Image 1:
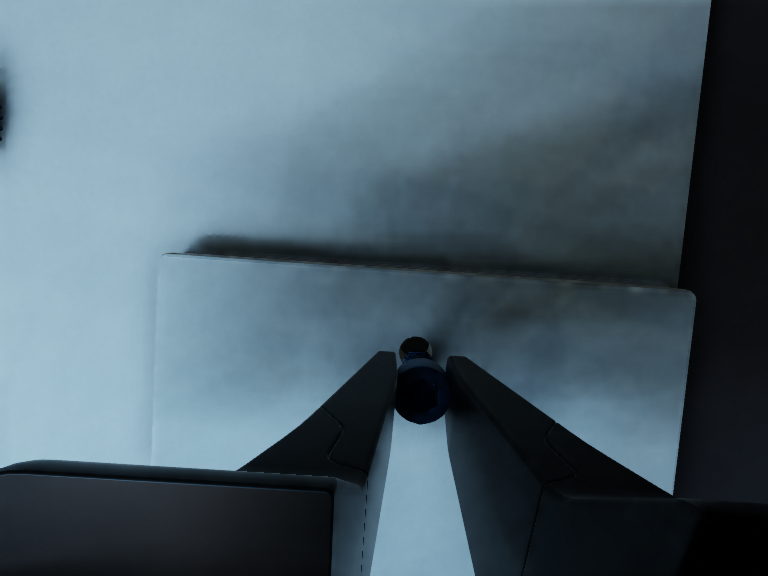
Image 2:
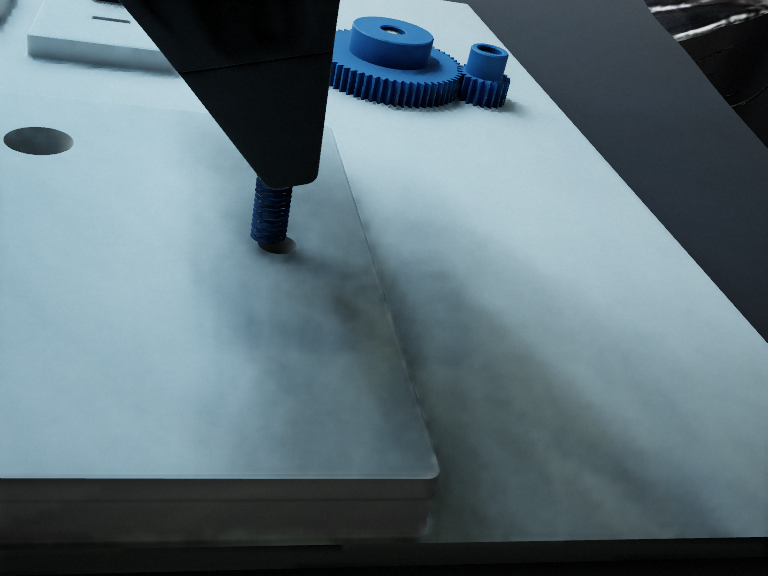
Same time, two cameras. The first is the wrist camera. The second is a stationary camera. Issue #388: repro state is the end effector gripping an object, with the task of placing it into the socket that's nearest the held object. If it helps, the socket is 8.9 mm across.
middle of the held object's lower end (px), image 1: [417, 363]
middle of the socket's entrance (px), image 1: [415, 352]
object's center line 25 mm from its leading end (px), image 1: [421, 391]
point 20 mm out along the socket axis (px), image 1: [417, 370]
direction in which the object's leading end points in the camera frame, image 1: [0.04, -0.08, 1.00]
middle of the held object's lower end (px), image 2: [268, 235]
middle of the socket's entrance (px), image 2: [277, 243]
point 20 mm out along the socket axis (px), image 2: [288, 166]
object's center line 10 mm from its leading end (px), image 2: [272, 197]
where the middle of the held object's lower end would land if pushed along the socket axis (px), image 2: [267, 244]
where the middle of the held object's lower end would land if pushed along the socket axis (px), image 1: [417, 361]
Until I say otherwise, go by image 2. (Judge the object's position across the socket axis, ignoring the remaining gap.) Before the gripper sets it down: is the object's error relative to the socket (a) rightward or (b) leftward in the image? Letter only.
b
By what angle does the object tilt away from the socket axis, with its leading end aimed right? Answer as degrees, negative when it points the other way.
1
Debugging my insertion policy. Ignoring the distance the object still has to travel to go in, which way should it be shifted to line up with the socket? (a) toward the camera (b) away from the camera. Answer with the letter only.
b
